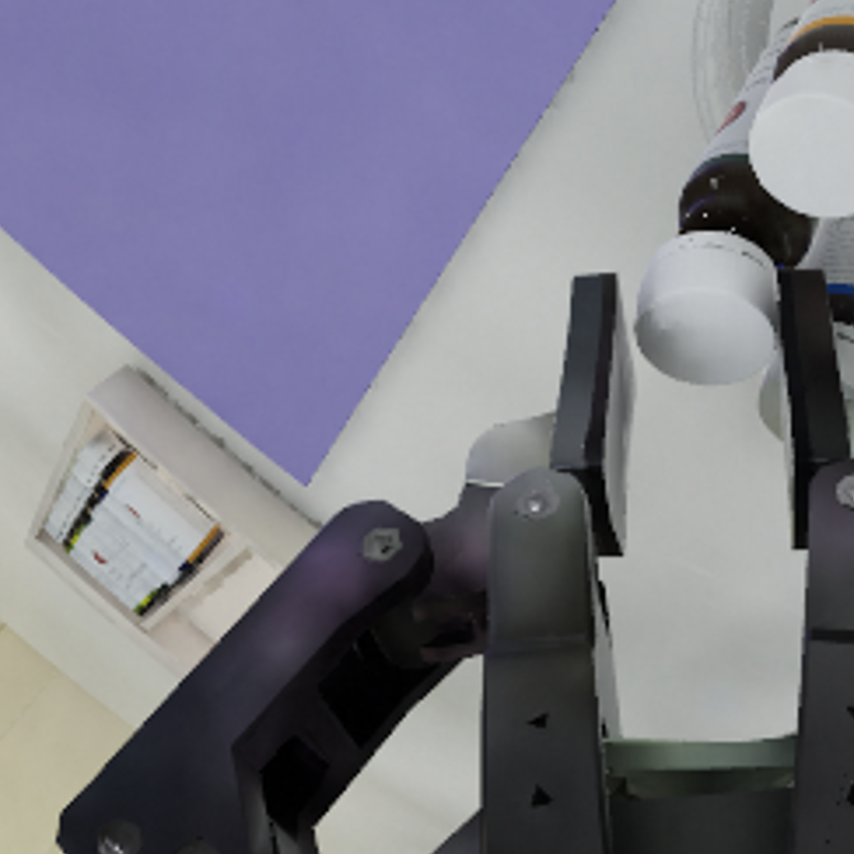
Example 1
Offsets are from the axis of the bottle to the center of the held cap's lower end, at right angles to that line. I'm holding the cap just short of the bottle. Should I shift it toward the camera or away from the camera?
I should shift it away from the camera.
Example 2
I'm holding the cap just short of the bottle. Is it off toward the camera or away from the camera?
It's off toward the camera.
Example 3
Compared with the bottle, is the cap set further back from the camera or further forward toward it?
Further forward
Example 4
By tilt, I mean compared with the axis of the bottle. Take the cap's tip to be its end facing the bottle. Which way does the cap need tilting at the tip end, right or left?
Right
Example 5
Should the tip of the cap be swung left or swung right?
It should be swung right.
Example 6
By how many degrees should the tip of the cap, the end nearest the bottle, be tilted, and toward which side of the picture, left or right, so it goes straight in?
14.0° to the right
